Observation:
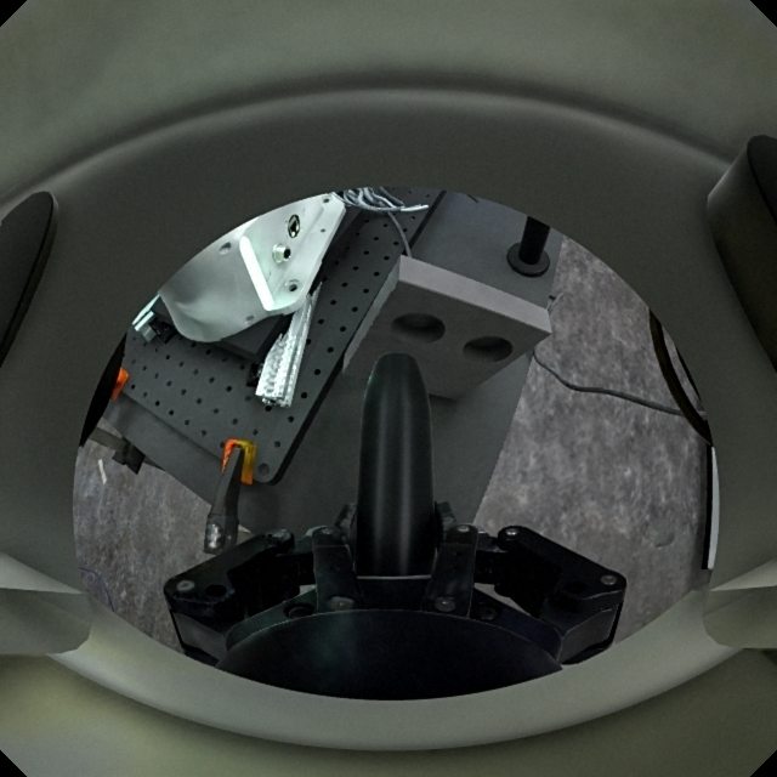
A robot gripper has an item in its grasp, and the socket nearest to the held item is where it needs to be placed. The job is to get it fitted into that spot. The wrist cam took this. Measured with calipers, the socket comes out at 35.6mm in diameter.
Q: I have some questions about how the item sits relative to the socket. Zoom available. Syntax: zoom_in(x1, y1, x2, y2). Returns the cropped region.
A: zoom_in(260, 240, 600, 580)
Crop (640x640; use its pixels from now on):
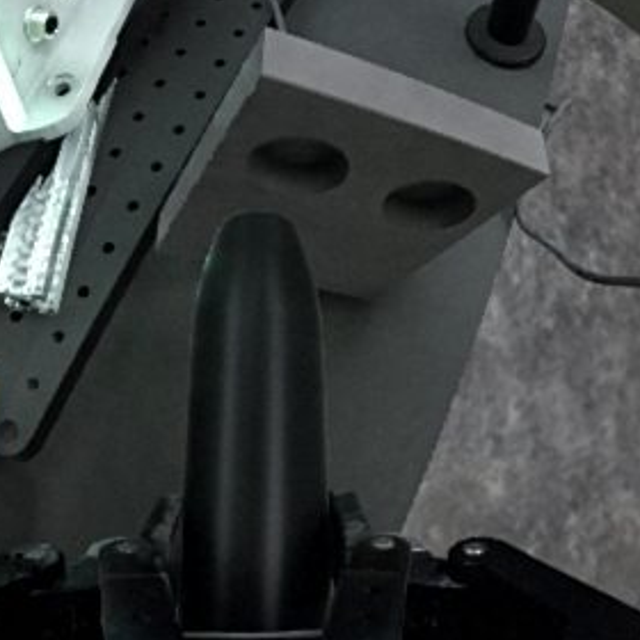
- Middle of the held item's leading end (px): x=257, y=230
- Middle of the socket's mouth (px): x=297, y=167
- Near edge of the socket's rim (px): x=300, y=136
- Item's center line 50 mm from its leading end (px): x=256, y=377
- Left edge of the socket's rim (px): x=244, y=165
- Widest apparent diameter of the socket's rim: 105 px
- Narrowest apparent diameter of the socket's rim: 59 px
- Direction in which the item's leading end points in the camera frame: [0.01, -0.87, 0.49]
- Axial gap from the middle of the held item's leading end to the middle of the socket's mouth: 25.3 mm
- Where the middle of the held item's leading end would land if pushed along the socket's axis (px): x=262, y=164
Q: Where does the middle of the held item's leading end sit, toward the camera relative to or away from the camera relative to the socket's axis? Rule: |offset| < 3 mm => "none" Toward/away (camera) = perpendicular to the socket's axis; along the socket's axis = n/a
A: none
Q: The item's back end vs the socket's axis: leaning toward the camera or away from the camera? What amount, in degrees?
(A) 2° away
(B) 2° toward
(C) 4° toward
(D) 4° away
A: C
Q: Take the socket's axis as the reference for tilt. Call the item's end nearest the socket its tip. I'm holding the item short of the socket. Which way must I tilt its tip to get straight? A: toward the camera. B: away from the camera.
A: A
